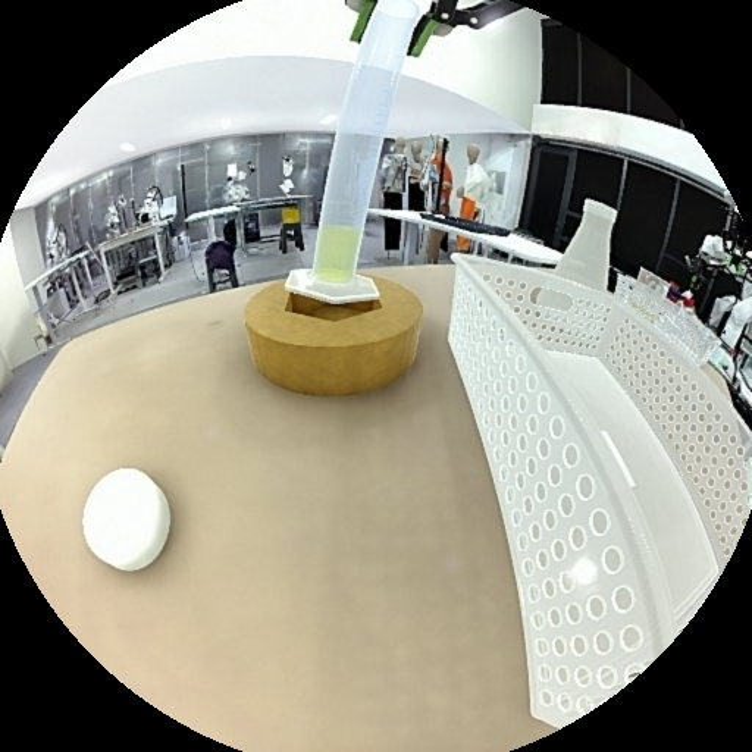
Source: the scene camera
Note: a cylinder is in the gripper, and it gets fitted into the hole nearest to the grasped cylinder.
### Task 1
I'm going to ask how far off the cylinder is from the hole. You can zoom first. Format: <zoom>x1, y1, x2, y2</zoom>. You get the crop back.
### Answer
<zoom>130, 0, 540, 410</zoom>
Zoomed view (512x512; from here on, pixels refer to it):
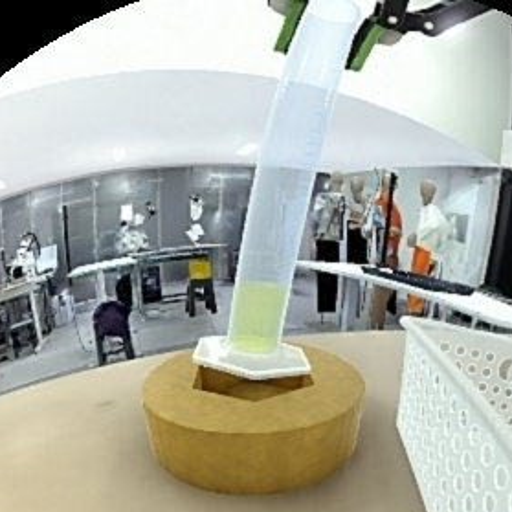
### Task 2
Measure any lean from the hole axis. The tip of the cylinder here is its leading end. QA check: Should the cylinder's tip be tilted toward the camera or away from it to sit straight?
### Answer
The tip should be tilted 2° away from the camera.
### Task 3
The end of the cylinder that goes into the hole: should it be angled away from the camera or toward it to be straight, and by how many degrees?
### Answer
Away from the camera, 2°
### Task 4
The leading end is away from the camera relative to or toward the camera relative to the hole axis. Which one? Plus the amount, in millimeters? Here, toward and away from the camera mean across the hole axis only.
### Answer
Hard to tell from this view: somewhere between 3 mm toward and 10 mm away. I'd look again from closer, or from another side.
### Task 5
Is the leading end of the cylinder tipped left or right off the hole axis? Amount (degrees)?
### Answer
Left, 8°
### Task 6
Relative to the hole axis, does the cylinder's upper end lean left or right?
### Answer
Right
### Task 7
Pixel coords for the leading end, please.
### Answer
(251, 356)
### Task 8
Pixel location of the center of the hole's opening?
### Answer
(252, 372)
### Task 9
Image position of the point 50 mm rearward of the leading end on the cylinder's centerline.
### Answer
(264, 276)
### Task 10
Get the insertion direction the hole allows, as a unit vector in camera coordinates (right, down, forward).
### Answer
[-0.07, 0.78, 0.62]
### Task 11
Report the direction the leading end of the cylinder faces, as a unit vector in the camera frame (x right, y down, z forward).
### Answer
[-0.20, 0.80, 0.57]
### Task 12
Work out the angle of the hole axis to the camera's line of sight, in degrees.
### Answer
67°
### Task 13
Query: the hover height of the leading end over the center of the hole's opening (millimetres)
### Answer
8 mm
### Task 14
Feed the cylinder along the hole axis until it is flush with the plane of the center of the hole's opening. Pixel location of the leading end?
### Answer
(251, 368)
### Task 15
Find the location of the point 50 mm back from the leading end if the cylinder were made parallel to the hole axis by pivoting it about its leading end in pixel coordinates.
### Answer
(252, 275)
